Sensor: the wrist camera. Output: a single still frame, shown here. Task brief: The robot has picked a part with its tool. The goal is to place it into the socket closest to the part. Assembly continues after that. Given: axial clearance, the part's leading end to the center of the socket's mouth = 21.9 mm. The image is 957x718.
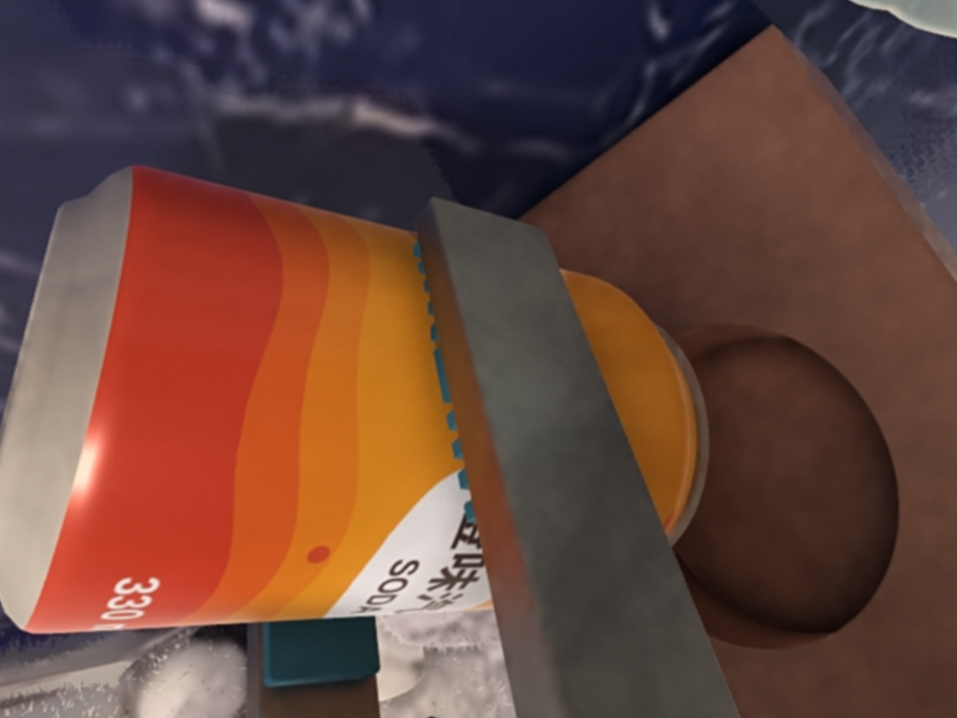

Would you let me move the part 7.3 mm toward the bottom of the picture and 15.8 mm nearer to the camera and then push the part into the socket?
No. Tilt the part's back end 11.2 degrees nearer to the camera, pivoting on its leading end. Then make that move, and push it straight in.
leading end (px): [609, 433]
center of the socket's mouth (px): [726, 474]
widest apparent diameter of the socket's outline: 337 px
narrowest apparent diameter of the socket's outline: 284 px
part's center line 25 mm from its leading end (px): [520, 424]
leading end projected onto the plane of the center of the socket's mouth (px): [661, 437]
